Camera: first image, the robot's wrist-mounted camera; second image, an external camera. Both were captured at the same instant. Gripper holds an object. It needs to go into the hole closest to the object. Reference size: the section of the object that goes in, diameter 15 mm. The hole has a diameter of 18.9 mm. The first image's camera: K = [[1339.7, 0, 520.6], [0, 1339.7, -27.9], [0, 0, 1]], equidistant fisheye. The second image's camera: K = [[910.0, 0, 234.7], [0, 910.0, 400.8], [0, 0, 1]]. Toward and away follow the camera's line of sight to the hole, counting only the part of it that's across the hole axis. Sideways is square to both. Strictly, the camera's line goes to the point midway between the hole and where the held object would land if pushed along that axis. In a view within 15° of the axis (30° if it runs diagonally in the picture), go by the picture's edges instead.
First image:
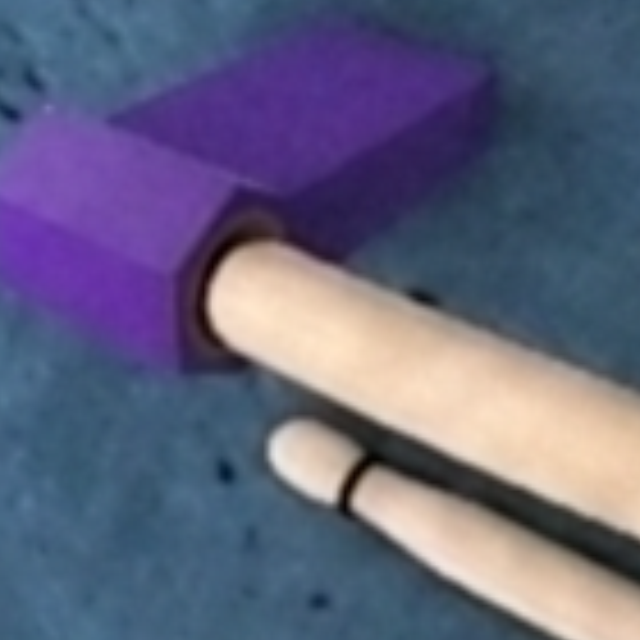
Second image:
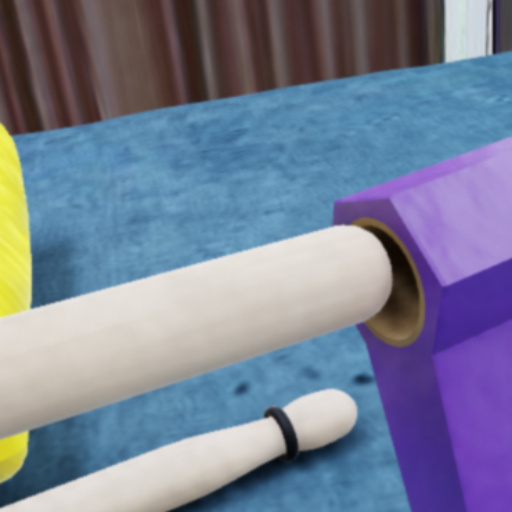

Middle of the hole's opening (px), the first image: (239, 284)
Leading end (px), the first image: (232, 284)
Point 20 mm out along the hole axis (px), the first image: (360, 335)
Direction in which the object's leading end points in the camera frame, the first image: [-0.84, -0.21, 0.51]
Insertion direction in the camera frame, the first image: [-0.88, -0.22, 0.43]
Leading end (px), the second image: (375, 266)
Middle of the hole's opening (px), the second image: (380, 283)
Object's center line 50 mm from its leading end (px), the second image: (70, 357)
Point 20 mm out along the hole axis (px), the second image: (274, 327)
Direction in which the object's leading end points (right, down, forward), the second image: [0.87, -0.30, 0.40]
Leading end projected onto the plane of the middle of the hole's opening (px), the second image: (384, 263)
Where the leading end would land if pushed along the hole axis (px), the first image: (223, 279)
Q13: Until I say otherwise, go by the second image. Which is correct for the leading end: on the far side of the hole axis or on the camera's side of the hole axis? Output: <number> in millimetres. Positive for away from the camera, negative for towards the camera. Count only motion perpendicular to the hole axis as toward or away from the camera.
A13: -3.1
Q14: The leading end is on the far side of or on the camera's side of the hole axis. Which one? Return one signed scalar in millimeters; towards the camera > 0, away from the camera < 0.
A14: 3.1
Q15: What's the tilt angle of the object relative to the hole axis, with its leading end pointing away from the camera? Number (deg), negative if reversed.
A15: 3
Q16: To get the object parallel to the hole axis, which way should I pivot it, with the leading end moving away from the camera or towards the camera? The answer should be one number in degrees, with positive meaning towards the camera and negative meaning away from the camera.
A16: 3
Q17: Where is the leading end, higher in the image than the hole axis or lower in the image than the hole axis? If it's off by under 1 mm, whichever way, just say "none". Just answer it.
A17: Higher
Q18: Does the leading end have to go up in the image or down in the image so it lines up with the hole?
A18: Down
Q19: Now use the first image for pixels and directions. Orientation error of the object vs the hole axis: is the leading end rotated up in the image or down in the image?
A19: Up
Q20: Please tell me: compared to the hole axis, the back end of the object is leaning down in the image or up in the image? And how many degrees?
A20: Down, 2 degrees
